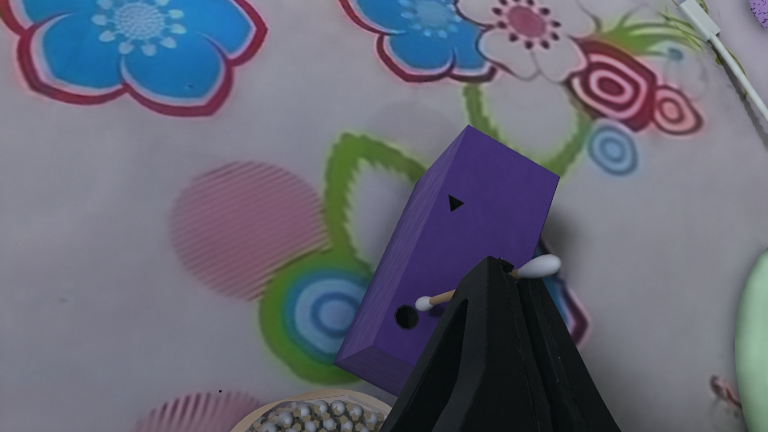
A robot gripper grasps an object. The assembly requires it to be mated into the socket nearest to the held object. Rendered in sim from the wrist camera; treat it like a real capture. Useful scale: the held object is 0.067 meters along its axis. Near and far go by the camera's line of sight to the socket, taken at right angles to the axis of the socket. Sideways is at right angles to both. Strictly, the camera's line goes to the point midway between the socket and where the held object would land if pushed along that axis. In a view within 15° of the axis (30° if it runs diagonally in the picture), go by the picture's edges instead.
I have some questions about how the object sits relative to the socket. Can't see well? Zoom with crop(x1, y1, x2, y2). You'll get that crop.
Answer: crop(370, 250, 480, 360)
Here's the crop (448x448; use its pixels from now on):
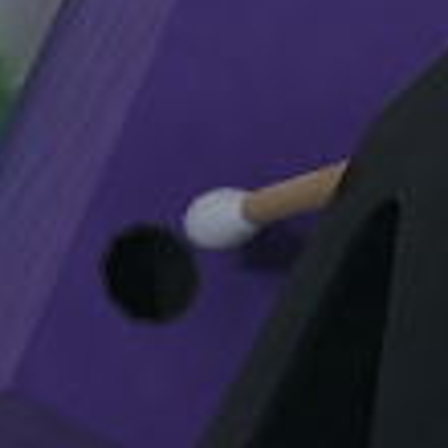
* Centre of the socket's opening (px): (149, 274)
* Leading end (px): (200, 226)
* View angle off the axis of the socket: 22°
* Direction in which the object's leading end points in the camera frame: [-0.32, 0.25, 0.91]
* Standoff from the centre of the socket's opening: 8 mm
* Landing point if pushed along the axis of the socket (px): (165, 246)
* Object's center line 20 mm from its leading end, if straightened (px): (310, 164)

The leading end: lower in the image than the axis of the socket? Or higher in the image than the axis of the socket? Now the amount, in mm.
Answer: Higher, 1 mm

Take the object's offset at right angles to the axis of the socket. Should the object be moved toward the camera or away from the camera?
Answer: toward the camera

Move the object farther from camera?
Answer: No

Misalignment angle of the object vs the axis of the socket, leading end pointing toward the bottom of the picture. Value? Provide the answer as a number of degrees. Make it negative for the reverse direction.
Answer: -5

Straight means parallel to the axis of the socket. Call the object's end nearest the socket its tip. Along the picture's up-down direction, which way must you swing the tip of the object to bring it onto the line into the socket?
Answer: Downward
